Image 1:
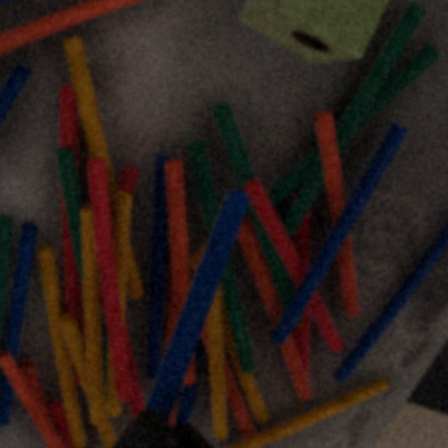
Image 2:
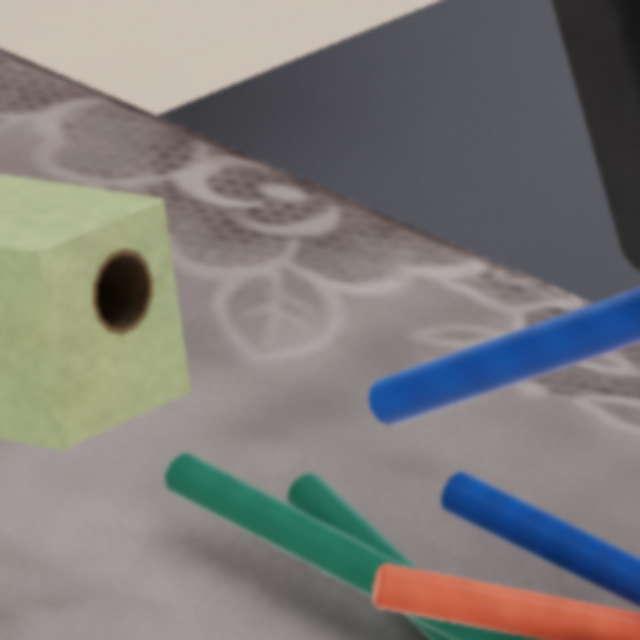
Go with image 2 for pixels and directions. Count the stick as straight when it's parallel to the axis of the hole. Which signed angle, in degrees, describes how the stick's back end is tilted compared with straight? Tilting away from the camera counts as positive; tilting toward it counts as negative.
-13°

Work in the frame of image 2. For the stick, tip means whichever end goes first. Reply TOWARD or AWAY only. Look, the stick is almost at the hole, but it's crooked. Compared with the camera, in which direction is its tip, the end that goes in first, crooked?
AWAY

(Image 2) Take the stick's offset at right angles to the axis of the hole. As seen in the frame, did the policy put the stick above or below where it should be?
Below

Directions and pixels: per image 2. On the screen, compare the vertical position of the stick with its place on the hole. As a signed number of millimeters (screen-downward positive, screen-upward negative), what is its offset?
+6.4 mm

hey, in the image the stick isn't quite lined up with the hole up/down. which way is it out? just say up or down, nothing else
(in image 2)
down

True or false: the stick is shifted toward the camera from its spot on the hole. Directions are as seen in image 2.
False

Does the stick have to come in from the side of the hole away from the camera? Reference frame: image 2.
Yes

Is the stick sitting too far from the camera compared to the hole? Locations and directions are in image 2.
Yes

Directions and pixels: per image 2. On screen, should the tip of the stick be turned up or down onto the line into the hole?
up

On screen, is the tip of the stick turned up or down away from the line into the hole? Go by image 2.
down

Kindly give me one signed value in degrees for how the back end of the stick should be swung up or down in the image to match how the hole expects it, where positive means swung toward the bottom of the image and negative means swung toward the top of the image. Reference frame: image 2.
+18°
